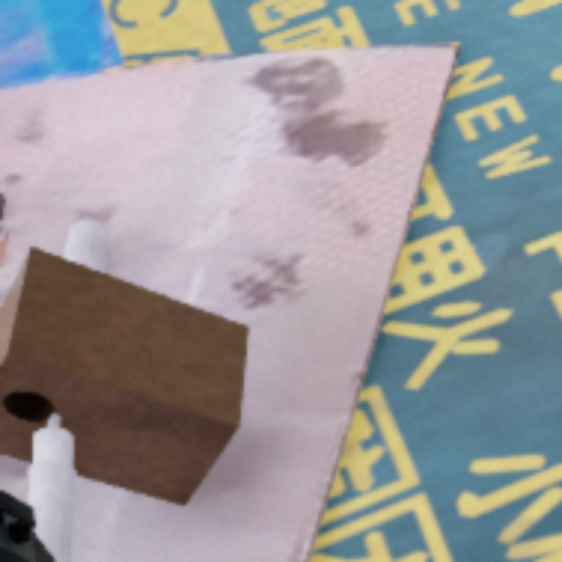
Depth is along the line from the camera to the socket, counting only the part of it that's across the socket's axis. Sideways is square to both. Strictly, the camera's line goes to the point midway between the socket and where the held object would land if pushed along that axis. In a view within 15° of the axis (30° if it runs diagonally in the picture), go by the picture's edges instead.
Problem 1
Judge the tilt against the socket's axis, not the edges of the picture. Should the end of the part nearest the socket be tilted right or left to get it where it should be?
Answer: right
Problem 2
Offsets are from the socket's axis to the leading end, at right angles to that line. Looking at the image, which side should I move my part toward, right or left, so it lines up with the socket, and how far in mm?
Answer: Left, 6 mm
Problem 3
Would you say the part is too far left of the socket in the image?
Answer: No
